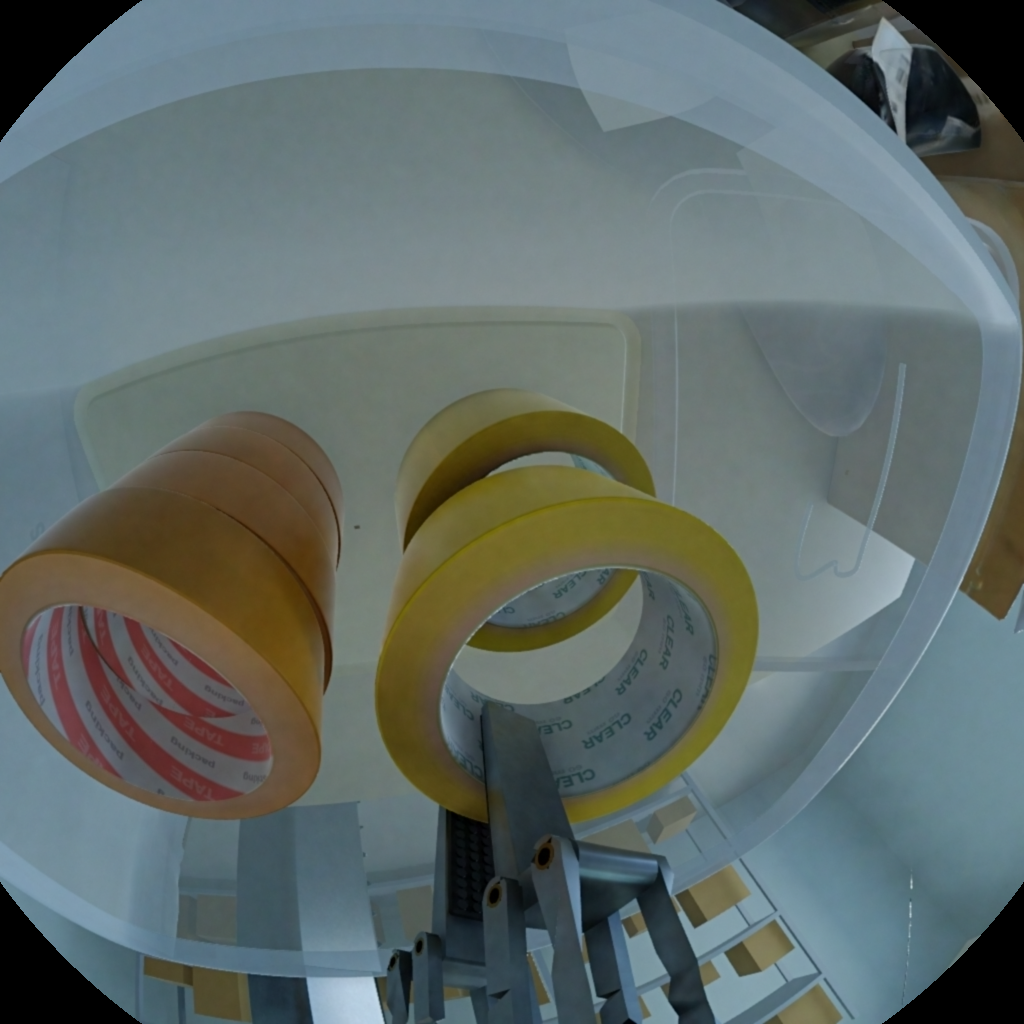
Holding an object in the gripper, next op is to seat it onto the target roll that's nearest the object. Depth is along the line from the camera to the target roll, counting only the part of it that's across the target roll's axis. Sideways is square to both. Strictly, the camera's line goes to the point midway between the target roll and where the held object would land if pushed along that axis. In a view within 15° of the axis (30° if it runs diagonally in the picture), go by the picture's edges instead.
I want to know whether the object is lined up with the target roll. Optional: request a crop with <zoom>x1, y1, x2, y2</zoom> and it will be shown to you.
<zoom>250, 270, 770, 790</zoom>
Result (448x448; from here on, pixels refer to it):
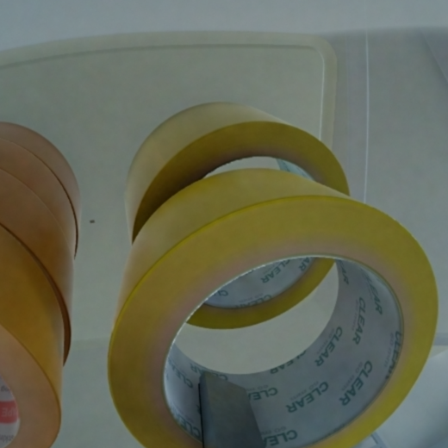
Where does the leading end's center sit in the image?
x=251, y=295
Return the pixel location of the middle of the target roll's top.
x=252, y=239
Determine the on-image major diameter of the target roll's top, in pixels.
233
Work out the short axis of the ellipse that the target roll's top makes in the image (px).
192
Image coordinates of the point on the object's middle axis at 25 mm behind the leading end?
x=265, y=321
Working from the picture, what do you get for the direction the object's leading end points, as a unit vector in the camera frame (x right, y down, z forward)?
[-0.17, -0.23, 0.96]
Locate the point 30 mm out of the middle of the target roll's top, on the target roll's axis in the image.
x=276, y=272
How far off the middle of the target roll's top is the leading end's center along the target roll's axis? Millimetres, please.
20.4 mm
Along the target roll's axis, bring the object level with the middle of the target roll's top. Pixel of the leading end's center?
x=237, y=271
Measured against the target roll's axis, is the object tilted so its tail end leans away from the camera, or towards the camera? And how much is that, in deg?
13.4° towards
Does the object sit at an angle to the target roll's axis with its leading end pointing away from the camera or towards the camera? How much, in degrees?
13.4° away
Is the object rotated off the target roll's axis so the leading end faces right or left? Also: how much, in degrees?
0.7° right
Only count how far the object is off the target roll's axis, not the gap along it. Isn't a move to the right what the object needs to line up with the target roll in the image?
Yes
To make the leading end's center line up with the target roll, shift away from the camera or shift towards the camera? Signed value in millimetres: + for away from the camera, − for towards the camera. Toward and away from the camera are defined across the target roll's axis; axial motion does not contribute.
-11.9
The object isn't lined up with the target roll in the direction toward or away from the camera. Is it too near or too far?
Too far
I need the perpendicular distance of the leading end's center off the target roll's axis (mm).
19.2
